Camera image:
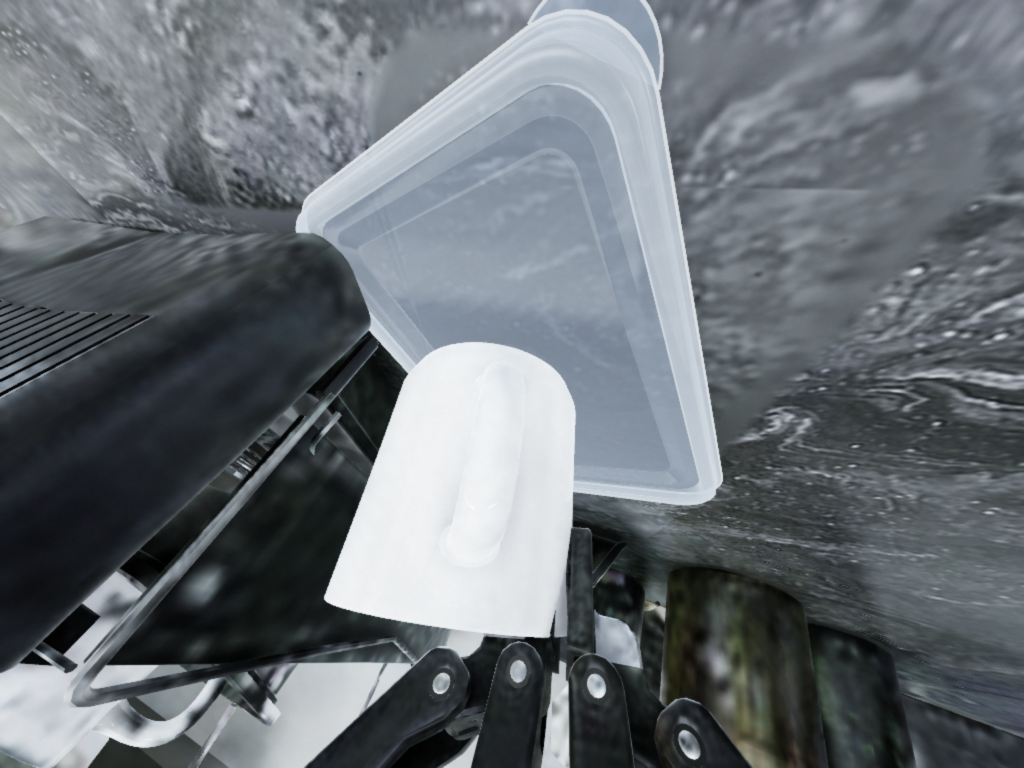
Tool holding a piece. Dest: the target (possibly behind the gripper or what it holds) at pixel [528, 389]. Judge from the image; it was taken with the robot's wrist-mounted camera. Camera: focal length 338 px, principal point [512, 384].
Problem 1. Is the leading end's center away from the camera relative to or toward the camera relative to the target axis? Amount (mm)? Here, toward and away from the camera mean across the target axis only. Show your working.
Leading end at [492, 386], target at [528, 389]
Gap along the axis ≈ 10.2 mm
Pushed straight in, it lands at [500, 371]
Its miss has a component of 5.5 px toward the camera
Scale that way ≈ 1.21 px/mm
Offset = 5.5 / 1.21 = 4.5 mm
=> 4.5 mm toward

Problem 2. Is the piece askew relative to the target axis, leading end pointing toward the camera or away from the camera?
toward

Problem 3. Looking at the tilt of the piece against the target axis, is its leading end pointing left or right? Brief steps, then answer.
Leading end at [492, 386]
50 mm back along its center line: [473, 495]
If it were straight, that would be at [443, 484]
The difference has a component of 31.4 px right
At about 2.59 px/mm, that's 31.4 / 2.59 = 12.1 mm
Its tail end leans asin(12.1 / 50) = 14° that way, so its leading end points left
=> left

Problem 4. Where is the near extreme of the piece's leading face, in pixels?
[509, 344]

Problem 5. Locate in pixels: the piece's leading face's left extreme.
[418, 370]

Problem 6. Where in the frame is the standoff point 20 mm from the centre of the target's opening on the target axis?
[514, 422]

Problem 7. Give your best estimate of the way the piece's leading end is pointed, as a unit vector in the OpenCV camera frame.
[0.12, -0.85, 0.51]

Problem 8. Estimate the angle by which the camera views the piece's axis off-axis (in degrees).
60

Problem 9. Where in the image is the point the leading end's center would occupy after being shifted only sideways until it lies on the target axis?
[521, 405]
